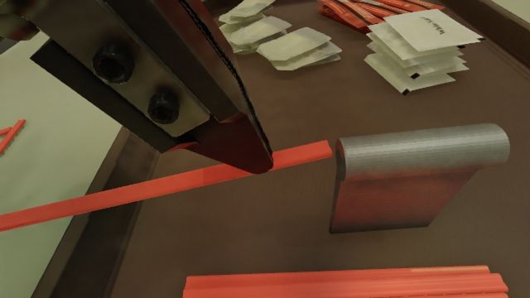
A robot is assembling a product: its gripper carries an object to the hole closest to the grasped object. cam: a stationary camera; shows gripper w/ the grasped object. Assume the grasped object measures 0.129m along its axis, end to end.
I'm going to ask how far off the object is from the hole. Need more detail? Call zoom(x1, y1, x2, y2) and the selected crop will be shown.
zoom(240, 90, 350, 200)
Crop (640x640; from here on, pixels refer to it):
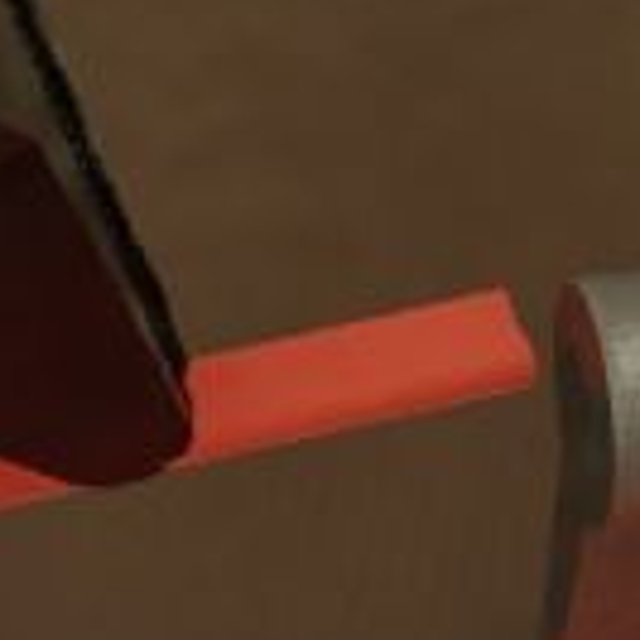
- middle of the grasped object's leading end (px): (517, 336)
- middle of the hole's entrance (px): (581, 405)
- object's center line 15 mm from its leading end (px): (262, 395)
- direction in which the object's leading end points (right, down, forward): [0.97, -0.22, -0.02]
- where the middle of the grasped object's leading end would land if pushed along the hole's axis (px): (570, 331)

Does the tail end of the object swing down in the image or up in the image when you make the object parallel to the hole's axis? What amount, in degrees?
up, 7°

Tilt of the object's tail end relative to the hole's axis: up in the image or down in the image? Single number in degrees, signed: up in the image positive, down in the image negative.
-7

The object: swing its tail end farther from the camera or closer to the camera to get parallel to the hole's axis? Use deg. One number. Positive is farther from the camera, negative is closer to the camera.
+2

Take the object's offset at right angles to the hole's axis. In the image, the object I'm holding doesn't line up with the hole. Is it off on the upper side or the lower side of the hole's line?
upper

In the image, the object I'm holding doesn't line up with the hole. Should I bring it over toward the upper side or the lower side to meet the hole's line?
lower
